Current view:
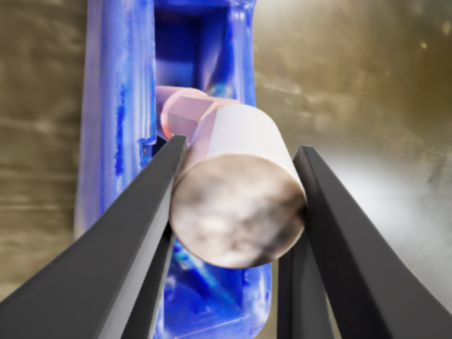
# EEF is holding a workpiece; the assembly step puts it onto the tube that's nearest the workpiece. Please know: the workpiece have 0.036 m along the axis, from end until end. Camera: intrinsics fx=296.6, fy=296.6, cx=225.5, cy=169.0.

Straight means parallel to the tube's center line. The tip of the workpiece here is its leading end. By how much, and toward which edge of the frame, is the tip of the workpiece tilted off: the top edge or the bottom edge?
18° toward the top edge

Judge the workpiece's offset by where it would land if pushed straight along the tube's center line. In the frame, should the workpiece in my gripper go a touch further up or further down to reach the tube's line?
up

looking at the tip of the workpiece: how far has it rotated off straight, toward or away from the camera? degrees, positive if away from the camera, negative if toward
+24°
